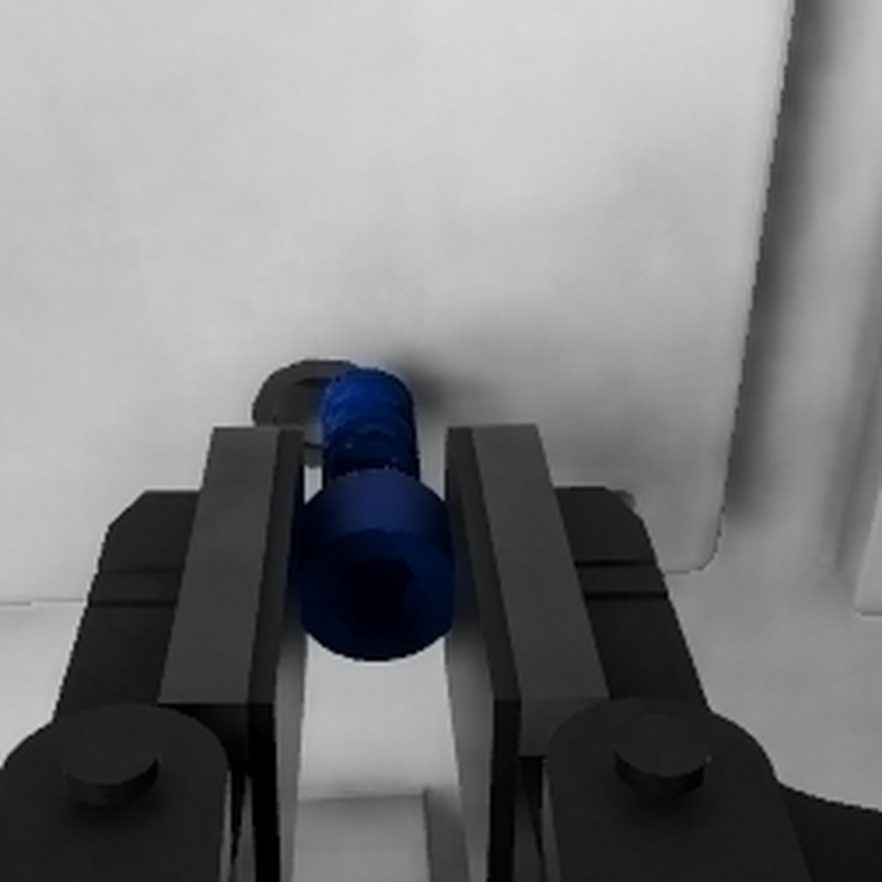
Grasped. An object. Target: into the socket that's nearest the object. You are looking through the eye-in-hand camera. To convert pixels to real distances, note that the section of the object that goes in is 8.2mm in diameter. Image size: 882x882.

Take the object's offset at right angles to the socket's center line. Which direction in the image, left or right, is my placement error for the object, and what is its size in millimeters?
Right, 4 mm
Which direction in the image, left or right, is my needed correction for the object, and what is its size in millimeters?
Left, 4 mm
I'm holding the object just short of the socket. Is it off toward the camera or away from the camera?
It's off toward the camera.
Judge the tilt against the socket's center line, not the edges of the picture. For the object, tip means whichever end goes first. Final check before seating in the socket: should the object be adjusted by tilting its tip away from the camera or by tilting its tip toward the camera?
It should be adjusted by tilting its tip 8° toward the camera.
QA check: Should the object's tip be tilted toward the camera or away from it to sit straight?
The tip should be tilted 8° toward the camera.
